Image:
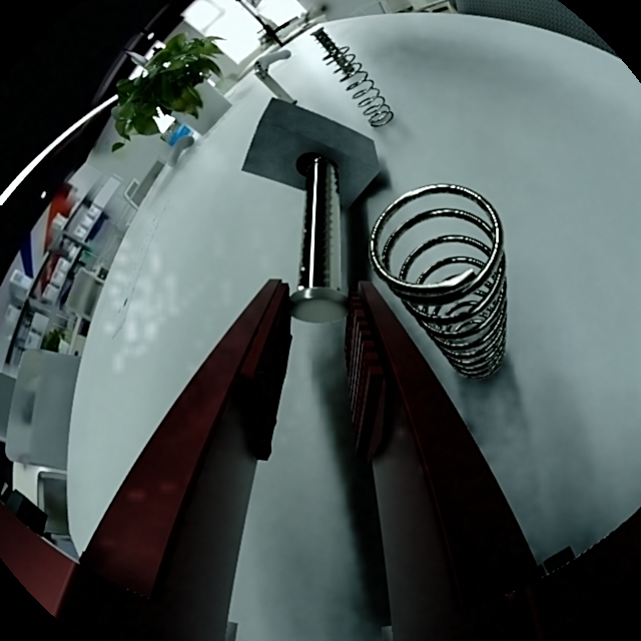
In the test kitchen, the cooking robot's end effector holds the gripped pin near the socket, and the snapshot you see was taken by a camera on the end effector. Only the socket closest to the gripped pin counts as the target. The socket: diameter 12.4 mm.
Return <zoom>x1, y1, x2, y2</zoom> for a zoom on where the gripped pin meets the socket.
<zoom>270, 130, 400, 260</zoom>
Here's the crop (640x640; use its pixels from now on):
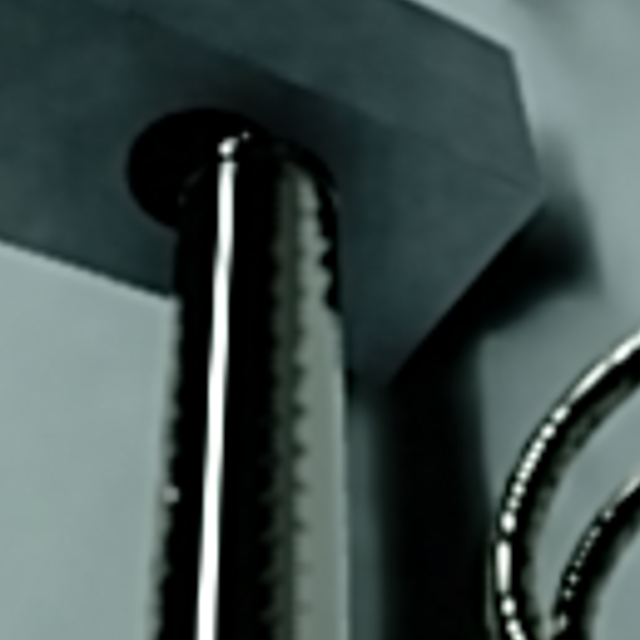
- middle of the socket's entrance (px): [205, 173]
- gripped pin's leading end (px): [258, 193]
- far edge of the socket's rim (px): [201, 234]
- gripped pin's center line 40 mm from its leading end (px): [246, 597]
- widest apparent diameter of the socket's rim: 158 px
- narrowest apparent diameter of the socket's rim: 124 px
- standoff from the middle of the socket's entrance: 2.5 mm
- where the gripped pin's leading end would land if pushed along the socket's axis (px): [259, 175]

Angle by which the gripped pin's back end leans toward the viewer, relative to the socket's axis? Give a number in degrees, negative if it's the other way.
-2

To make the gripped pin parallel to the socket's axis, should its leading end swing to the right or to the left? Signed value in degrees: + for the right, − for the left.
1

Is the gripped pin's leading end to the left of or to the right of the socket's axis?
right
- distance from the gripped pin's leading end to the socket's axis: 4.2 mm
